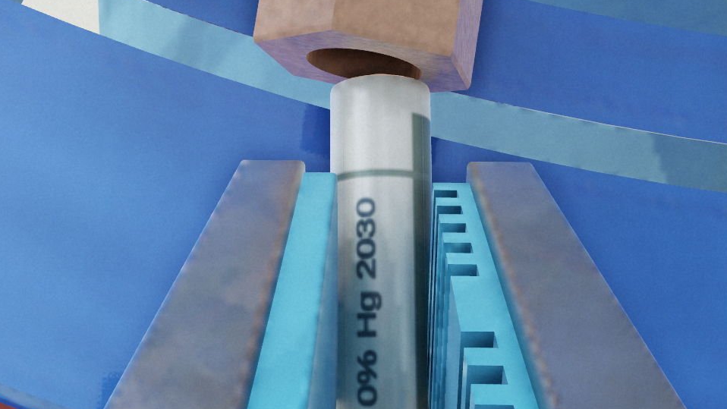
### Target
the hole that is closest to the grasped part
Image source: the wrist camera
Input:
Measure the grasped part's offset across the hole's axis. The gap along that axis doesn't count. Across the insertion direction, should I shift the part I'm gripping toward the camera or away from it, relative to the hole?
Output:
I should shift it toward the camera.

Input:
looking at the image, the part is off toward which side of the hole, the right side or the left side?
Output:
the right side

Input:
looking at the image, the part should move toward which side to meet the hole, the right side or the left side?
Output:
the left side

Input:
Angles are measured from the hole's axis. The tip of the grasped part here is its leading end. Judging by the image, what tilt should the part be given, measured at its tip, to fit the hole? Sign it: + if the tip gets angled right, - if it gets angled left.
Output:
9°

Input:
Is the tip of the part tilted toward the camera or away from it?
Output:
away

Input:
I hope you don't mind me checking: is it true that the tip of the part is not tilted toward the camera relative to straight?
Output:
Yes

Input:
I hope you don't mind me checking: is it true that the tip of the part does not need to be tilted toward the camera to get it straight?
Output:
No
